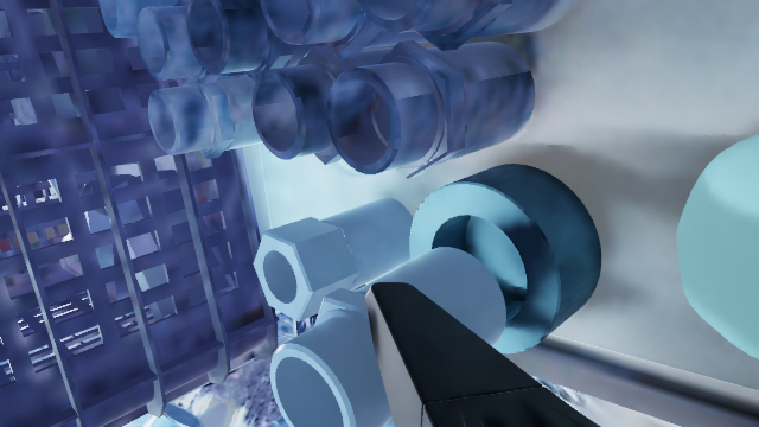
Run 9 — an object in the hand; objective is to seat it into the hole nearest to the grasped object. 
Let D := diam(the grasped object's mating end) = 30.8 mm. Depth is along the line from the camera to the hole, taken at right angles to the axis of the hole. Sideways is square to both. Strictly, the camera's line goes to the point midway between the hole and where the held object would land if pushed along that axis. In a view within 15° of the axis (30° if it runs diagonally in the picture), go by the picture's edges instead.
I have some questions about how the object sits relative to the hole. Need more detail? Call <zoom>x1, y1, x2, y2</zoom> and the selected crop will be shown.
<zoom>170, 47, 550, 427</zoom>
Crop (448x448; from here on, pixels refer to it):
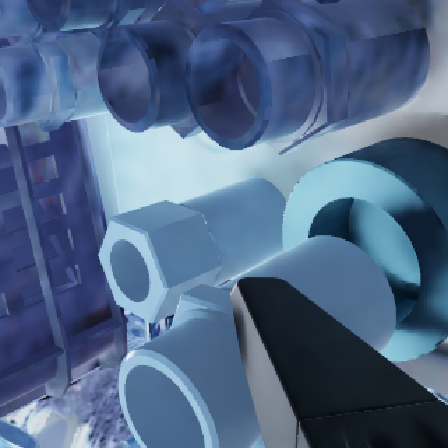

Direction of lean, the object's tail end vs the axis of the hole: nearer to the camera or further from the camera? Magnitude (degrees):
nearer, 4°

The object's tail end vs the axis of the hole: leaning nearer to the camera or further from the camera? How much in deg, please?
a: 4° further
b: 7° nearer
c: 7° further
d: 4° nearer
d

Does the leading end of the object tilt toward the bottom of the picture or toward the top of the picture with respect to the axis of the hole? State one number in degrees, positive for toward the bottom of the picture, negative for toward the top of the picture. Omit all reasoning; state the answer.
-2
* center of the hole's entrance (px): [360, 263]
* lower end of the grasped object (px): [338, 296]
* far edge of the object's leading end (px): [299, 319]
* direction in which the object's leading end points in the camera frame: [0.65, -0.27, 0.70]
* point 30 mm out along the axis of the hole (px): [279, 309]
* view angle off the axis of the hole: 43°
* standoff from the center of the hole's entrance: 12 mm
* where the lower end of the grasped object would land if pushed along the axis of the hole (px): [368, 278]
